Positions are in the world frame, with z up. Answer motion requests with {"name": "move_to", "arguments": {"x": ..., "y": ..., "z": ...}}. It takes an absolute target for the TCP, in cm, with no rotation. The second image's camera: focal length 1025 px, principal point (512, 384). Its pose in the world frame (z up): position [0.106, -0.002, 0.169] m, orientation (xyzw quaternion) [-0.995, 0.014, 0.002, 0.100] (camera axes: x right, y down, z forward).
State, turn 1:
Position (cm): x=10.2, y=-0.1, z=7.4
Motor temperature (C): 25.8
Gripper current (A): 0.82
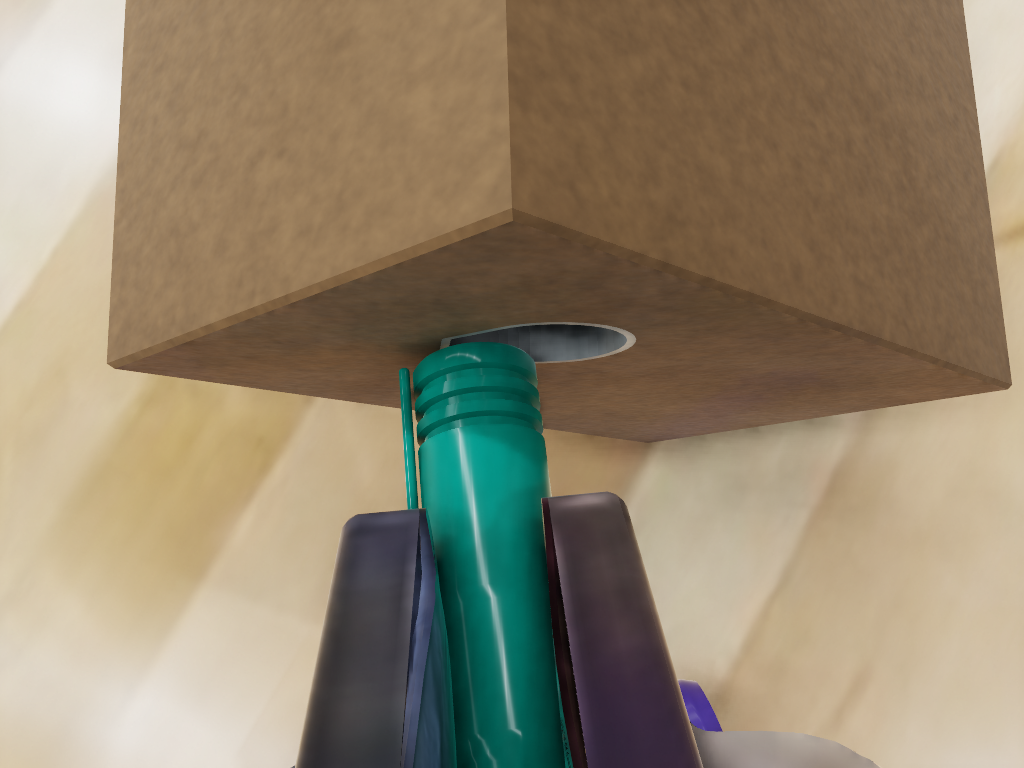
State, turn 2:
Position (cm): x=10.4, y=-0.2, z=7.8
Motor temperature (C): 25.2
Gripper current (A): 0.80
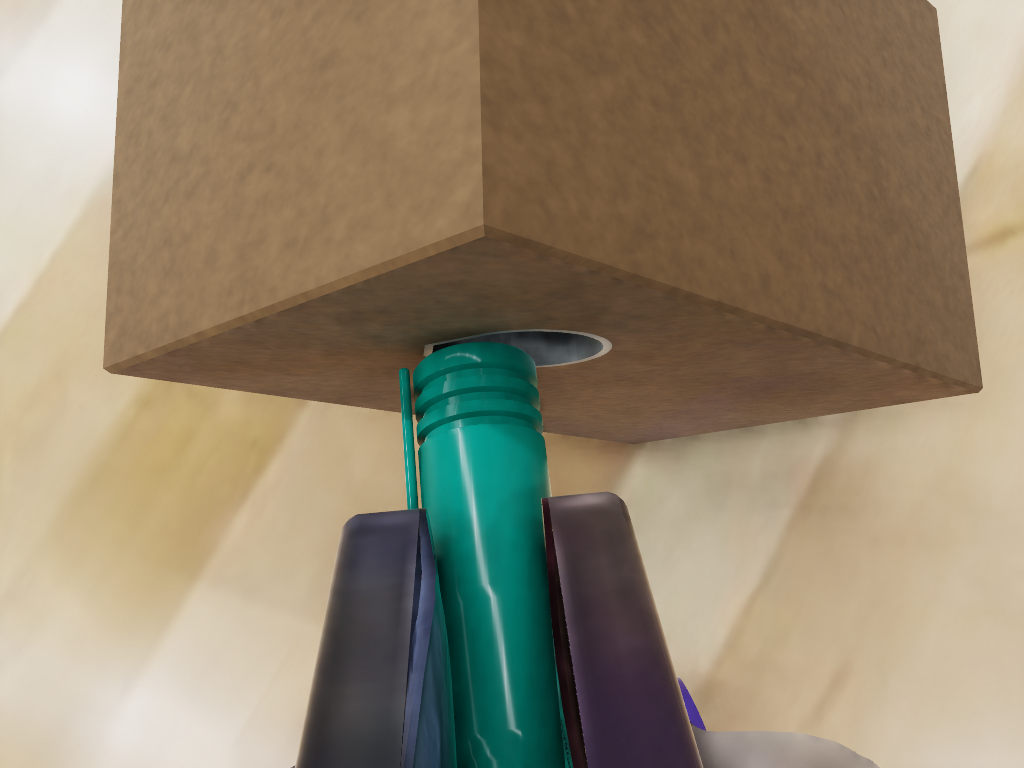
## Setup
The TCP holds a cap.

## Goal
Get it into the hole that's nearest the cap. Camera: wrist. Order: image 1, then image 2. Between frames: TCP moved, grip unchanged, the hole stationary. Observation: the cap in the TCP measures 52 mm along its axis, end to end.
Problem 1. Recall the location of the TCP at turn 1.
x=10.2, y=-0.1, z=7.4
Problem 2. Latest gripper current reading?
0.80 A
